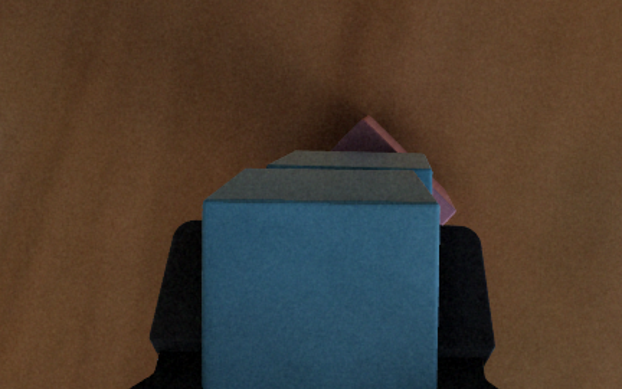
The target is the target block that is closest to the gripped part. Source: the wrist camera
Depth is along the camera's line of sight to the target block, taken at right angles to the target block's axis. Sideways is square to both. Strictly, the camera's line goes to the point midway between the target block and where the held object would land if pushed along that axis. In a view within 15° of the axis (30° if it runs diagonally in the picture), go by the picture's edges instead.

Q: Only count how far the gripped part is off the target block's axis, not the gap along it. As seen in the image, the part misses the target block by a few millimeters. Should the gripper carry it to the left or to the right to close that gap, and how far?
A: To the right, 3 mm

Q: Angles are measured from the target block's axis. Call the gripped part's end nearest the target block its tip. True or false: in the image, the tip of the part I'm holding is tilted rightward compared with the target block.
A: False

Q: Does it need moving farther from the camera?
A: No.
